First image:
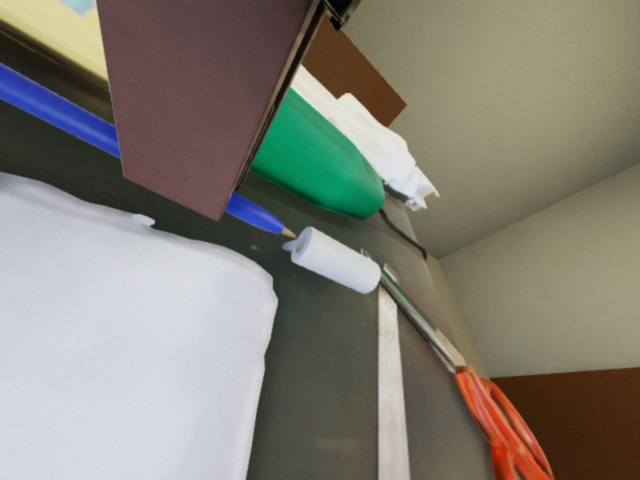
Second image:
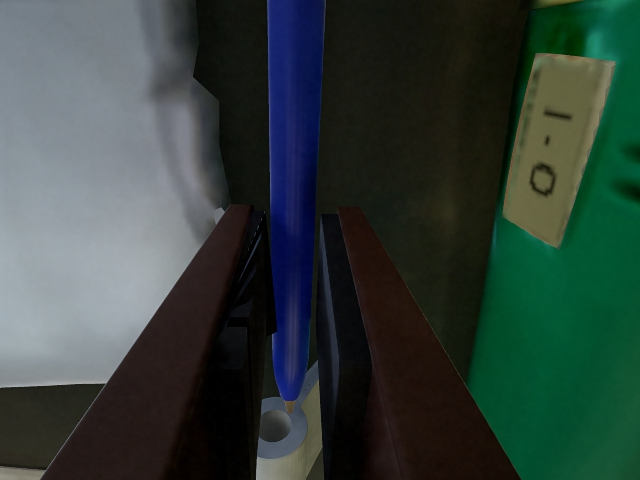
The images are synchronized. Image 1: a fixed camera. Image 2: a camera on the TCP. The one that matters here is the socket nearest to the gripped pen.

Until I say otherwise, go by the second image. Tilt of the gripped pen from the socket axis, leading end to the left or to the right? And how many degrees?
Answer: 0.5 deg left
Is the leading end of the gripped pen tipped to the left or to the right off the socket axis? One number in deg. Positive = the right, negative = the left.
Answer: -0.5
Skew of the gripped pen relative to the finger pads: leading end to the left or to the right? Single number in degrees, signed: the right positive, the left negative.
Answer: -0.3
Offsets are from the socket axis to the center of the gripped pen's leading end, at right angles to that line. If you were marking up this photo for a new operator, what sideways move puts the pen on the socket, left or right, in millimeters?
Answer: Left, 4.0 mm
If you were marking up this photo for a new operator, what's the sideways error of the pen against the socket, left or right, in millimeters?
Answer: Right, 4.0 mm
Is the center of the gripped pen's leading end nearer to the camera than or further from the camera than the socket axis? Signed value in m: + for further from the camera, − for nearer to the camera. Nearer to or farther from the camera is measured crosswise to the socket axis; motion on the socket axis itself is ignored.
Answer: 0.0014
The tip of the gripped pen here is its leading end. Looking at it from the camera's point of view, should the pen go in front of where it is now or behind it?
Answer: front
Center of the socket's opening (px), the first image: (301, 243)
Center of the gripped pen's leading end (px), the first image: (297, 237)
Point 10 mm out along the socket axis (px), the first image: (280, 233)
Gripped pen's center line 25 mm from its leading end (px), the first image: (243, 209)
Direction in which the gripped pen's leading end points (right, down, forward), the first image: [0.80, 0.44, 0.39]
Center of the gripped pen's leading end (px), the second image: (289, 414)
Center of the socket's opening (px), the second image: (273, 425)
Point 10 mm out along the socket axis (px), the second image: (272, 397)
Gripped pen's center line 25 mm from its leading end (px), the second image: (290, 339)
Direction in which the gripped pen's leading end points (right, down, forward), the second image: [-0.05, 0.89, 0.46]
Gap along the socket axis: 0.0016 m
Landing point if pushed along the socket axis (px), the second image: (289, 418)
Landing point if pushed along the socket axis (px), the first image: (300, 239)
